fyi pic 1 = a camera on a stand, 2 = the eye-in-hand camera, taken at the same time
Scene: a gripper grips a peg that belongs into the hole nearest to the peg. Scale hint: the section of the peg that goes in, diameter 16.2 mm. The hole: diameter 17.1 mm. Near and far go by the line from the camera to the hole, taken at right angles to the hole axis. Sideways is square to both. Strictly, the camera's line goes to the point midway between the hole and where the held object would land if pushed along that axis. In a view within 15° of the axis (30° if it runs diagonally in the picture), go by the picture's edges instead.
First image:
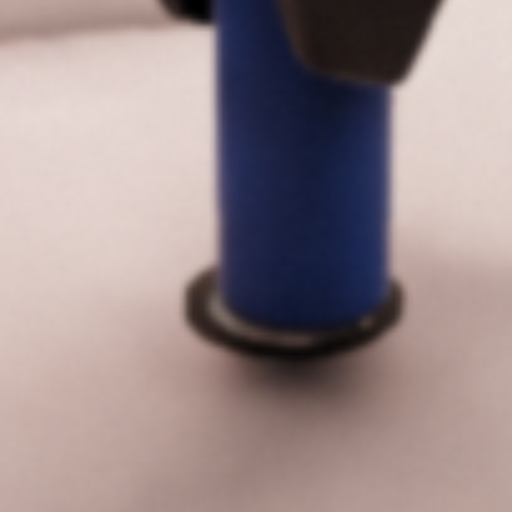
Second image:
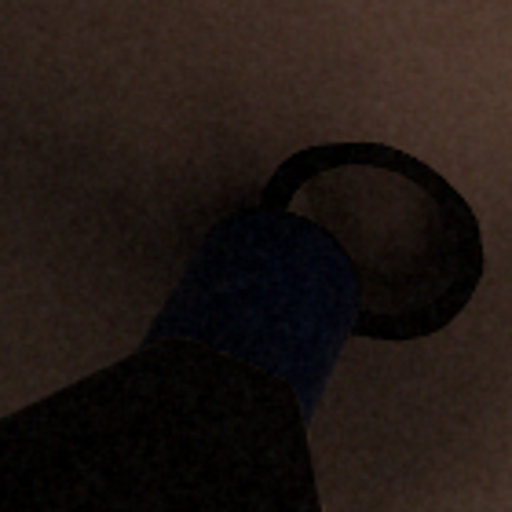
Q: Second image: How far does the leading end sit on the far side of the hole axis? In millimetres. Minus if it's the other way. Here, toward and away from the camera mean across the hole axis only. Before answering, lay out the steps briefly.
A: The second image: leading end at (278, 279), hole at (369, 244)
The first image: leading end at (303, 295), hole at (294, 299)
Let g be the gap along the axis, d the offset away from the second image's camera, and s the offset to the right in the second image
s ≈ -6.1 mm
In the second image it looks 6.6 mm out along the axis: 0.59 g + 0.81 d + 0.03 s = 6.6
In the first image it looks 0.4 mm out along the axis: 0.87 g - 0.26 d + 0.42 s = 0.4
Solving: g = 4.9 mm, d = 4.8 mm
Answer: 4.8
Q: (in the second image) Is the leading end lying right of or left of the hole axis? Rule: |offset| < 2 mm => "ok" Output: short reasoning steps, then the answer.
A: Leading end at (278, 279), hole at (369, 244)
Gap along the axis ≈ 4.9 mm
Pushed straight in, it lands at (294, 251)
Its miss has a component of 64.1 px left
Scale that way ≈ 10.54 px/mm
Offset = 64.1 / 10.54 = 6.1 mm
Answer: left
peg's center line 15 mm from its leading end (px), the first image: (303, 148)
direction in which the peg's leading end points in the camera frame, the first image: [0.00, 0.96, 0.29]
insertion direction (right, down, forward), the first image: [-0.01, 0.95, 0.31]
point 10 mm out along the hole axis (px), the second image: (341, 303)
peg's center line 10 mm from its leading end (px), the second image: (247, 340)
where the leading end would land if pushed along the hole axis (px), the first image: (303, 340)
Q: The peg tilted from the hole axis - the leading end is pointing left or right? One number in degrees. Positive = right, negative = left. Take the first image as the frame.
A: 0
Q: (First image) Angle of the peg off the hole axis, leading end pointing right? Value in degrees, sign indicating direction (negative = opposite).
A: 0
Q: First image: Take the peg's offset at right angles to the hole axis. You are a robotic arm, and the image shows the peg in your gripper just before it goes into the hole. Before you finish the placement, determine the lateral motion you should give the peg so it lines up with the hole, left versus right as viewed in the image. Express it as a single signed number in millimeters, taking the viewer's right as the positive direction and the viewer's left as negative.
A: -0.9 mm
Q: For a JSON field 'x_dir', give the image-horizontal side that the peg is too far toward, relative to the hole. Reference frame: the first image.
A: right
